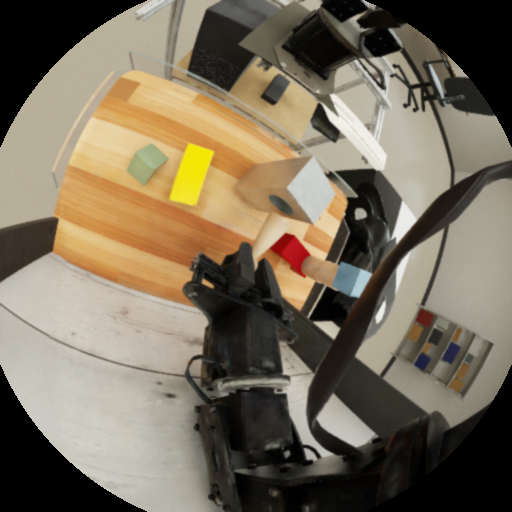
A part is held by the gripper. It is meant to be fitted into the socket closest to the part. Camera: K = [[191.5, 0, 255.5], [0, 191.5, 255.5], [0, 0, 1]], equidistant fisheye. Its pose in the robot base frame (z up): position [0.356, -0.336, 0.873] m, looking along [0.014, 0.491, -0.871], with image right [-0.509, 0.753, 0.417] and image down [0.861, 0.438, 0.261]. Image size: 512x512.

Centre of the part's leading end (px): [280, 219]
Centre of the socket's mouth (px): [281, 205]
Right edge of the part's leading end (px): [290, 227]
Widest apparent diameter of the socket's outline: 31 px
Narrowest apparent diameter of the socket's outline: 10 px
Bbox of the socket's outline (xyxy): [268, 194, 293, 215]
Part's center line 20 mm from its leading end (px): [267, 236]
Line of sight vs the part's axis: 74.4°
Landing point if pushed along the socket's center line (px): [286, 212]
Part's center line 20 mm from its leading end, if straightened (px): [267, 236]
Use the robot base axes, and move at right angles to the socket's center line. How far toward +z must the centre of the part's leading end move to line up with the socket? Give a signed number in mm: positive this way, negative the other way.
1.9
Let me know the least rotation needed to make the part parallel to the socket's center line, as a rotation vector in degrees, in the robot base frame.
[0, 0, -1]
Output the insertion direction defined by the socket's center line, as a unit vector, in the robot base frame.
[-0.99, 0.15, 0.00]
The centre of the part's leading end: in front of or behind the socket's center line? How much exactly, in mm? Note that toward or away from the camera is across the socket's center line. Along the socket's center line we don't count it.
Can't tell exactly from this view: somewhere between 2.0 mm in front and 10.0 mm behind. I'd look again from closer, or from another side.
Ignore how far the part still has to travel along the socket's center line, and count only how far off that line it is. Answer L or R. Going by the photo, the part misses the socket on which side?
R
